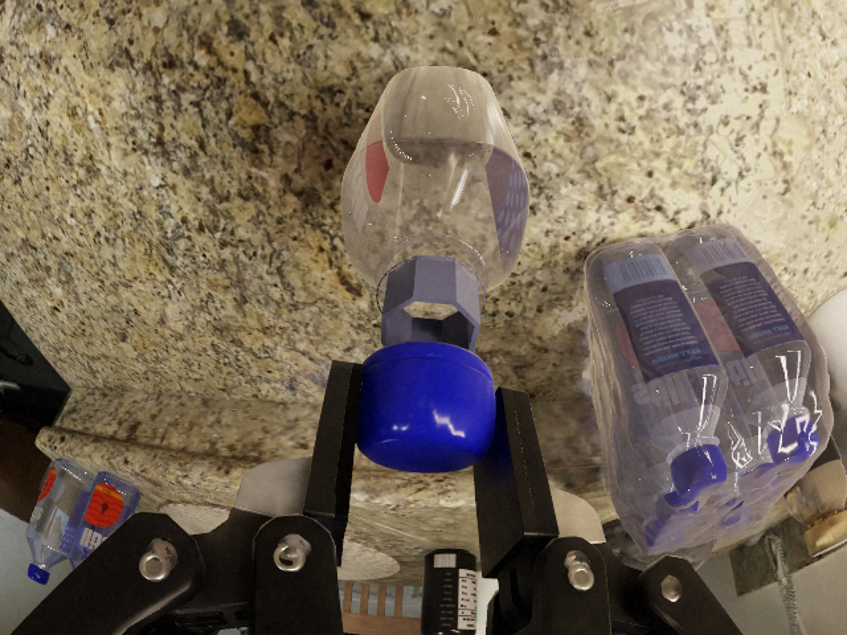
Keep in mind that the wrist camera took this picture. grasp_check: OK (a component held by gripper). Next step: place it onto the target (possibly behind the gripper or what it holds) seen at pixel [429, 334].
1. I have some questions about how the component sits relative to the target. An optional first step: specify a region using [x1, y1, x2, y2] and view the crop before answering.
[280, 220, 530, 470]
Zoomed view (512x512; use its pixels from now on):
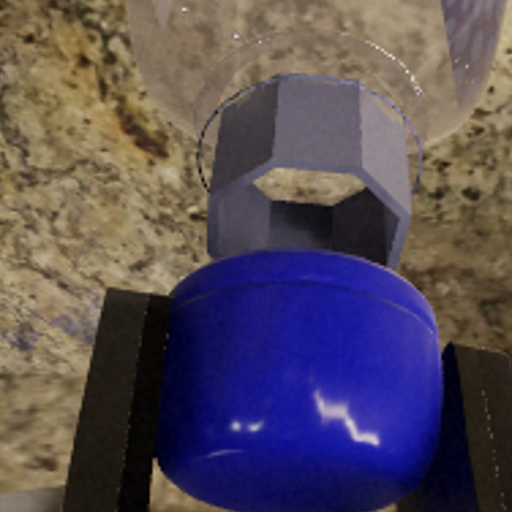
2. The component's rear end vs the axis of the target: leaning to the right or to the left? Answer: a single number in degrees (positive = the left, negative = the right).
0.0
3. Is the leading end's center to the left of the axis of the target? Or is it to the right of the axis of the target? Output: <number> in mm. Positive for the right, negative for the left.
-0.3
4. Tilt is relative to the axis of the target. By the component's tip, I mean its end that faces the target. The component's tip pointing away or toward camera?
toward
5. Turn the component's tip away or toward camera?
away
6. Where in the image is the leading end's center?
[299, 318]
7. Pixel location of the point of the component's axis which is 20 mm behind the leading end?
[290, 483]
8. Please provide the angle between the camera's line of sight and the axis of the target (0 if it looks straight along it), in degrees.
47.1°
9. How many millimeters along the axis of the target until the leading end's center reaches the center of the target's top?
13.1 mm
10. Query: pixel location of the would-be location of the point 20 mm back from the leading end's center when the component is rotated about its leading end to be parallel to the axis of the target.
[290, 473]
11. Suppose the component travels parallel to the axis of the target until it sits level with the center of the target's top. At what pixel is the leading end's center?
[303, 234]
